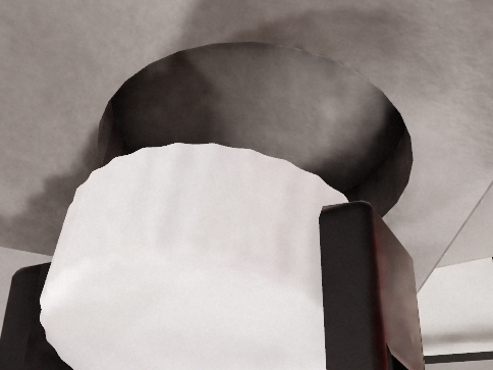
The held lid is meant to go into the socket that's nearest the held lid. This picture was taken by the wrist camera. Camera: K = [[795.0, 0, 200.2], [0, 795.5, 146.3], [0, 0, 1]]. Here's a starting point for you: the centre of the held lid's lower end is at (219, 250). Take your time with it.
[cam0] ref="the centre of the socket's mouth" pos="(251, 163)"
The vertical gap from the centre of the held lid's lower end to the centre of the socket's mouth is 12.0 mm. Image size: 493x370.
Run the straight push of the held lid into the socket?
No. Swing the held lid's rear end 3 degrees to the right, pivoting on its leading end. Shift the held lid 4 mm to the right and 9 mm nearer to the camera. Then guide it straight in.
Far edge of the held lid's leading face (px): (212, 329)
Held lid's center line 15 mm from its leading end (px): (204, 328)
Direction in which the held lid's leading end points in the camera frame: [0.16, -0.72, 0.68]
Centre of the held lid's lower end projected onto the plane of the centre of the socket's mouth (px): (225, 194)
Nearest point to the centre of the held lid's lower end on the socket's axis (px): (246, 220)
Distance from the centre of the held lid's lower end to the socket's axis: 10 mm
